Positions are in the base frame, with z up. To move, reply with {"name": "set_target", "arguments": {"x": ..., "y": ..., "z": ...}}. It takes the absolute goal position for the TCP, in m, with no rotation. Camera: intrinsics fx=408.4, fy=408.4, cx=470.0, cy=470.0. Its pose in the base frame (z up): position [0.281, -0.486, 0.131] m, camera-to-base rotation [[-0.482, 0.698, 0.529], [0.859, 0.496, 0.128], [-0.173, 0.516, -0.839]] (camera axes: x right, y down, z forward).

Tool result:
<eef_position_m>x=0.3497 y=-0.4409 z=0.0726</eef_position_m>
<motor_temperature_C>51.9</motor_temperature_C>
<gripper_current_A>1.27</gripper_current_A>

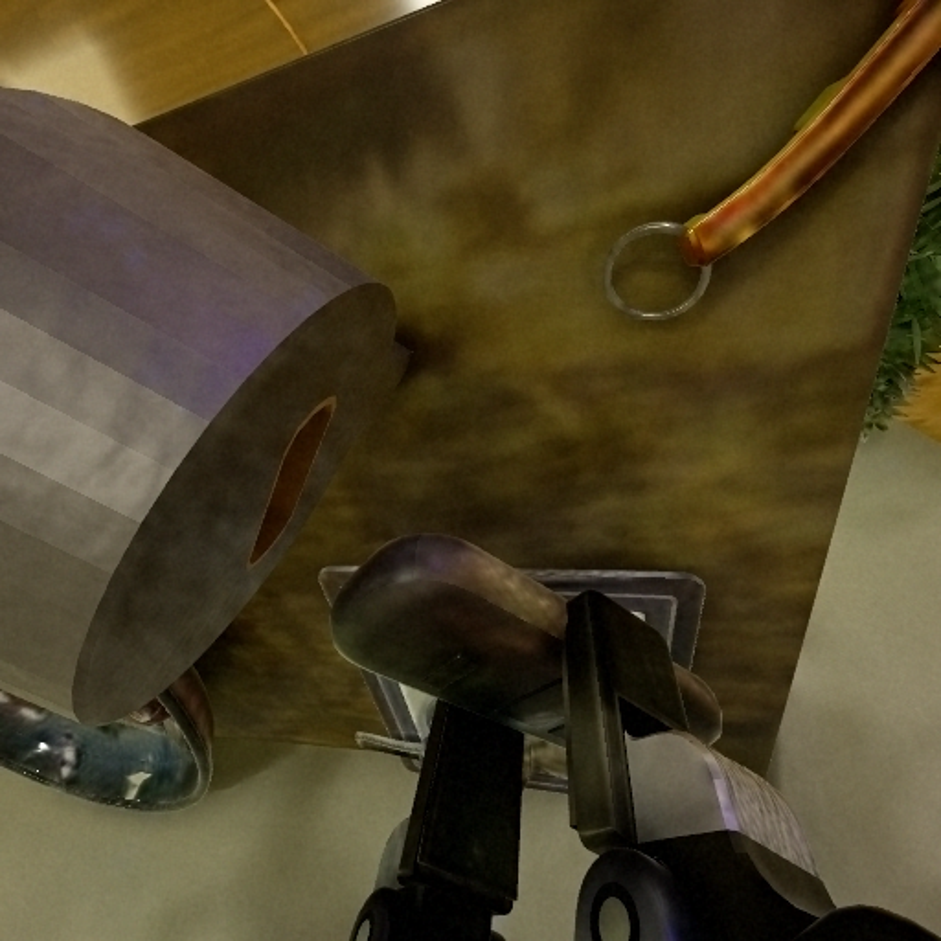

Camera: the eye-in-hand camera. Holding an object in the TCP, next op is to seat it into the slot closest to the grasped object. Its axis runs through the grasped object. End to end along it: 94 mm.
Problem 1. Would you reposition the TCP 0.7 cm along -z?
{"name": "set_target", "arguments": {"x": 0.3497, "y": -0.4409, "z": 0.0656}}
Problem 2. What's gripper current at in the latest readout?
1.27 A
